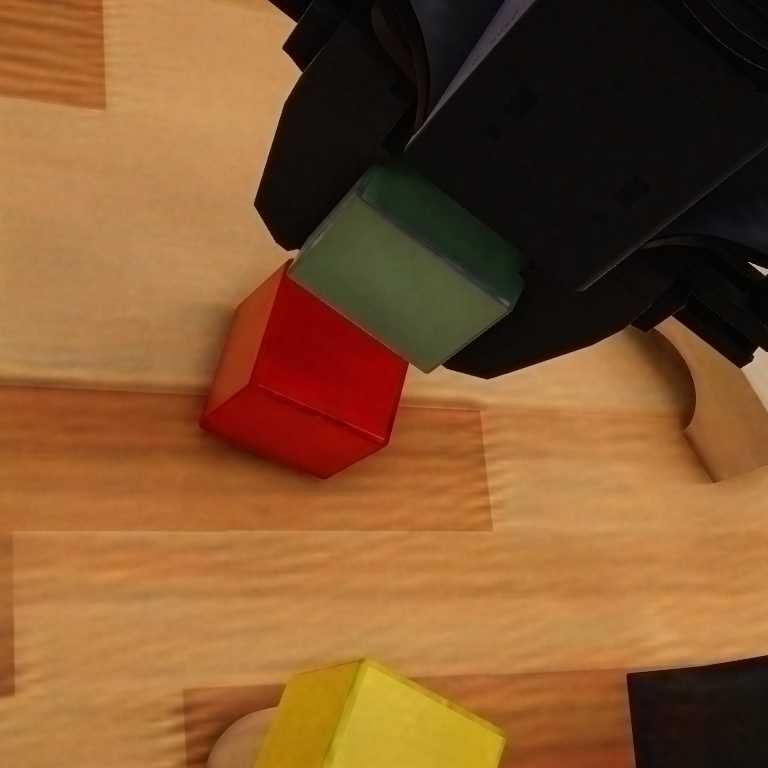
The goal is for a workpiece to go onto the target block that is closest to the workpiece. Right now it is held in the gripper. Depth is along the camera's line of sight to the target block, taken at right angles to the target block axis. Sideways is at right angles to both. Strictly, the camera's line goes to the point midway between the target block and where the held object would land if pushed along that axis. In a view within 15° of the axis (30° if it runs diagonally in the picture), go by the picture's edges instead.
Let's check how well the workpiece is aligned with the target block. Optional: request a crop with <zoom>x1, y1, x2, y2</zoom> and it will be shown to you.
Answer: <zoom>50, 70, 510, 530</zoom>
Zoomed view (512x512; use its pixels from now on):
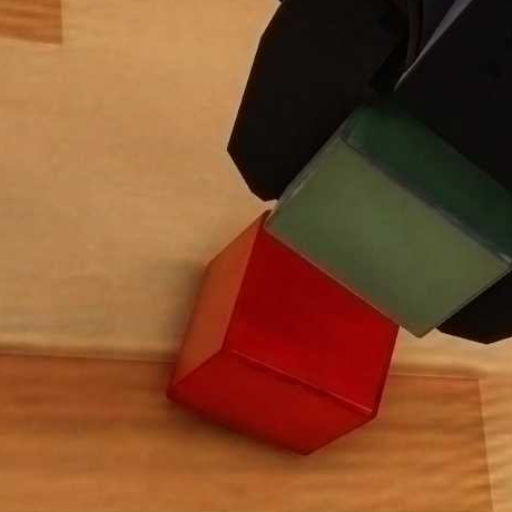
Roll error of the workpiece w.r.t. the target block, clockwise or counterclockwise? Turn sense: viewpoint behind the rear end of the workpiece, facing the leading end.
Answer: clockwise
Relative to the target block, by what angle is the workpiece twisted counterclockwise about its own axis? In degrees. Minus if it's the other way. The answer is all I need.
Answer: -13.6
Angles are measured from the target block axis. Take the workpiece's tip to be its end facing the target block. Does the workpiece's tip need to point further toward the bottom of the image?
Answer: No
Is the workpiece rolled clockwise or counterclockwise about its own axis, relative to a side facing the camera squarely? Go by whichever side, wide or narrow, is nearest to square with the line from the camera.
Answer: counterclockwise
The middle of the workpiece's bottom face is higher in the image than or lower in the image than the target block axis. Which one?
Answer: higher
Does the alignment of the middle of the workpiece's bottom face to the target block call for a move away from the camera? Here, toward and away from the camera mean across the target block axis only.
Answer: yes
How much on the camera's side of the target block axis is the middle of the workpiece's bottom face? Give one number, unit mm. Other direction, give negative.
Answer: 4
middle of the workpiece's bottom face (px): [380, 215]
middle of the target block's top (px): [323, 311]
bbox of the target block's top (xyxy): [222, 204, 416, 420]
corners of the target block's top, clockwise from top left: [268, 204], [416, 273], [378, 420], [222, 353]
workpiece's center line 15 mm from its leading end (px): [426, 172]
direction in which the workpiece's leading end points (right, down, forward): [-0.43, 0.34, 0.84]
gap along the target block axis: 36 mm
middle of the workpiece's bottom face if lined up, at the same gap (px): [424, 239]
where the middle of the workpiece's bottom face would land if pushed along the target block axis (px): [283, 291]
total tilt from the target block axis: 3.7 deg
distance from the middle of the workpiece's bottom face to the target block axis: 8 mm
